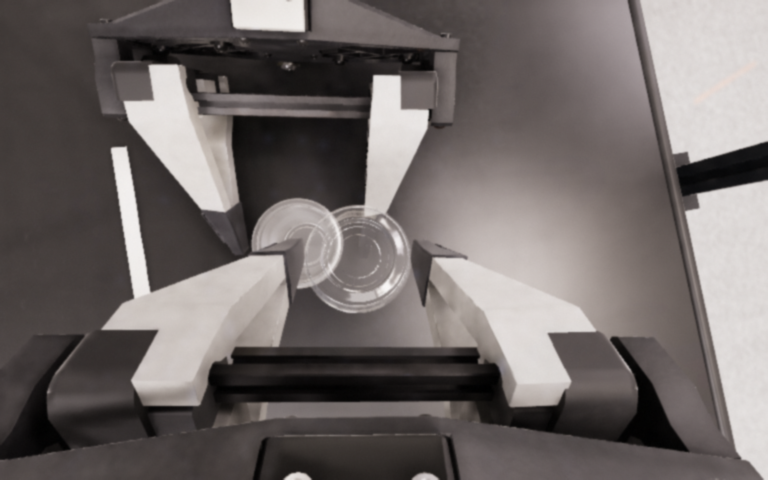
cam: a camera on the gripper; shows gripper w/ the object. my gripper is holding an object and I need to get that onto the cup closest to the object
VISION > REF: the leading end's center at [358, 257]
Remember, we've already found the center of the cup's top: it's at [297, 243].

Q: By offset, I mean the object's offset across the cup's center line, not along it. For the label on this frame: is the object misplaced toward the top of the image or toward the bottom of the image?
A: Bottom

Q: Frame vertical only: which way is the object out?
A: Toward the bottom

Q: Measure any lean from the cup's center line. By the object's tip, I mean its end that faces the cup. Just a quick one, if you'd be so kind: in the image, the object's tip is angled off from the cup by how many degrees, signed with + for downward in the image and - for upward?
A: +10°

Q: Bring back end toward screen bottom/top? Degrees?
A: Toward screen bottom, 10°

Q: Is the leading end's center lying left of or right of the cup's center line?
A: Right

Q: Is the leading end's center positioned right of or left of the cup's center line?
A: Right

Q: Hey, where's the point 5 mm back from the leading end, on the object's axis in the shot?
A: [358, 255]

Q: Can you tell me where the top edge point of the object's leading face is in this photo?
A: [358, 205]

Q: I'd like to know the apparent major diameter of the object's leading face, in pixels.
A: 108

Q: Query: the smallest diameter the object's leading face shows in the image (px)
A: 107

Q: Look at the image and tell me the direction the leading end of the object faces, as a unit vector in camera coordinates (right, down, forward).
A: [-0.07, 0.23, 0.97]

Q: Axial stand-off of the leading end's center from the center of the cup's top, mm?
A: Unclear when looking along the axis: probably 10 to 30 mm. A look from the side would help.

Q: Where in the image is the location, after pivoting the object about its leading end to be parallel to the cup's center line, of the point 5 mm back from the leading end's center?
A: [358, 257]

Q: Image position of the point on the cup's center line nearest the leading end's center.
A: [290, 241]

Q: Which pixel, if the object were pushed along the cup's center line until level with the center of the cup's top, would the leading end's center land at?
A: [357, 257]

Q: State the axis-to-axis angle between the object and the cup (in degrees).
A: 10
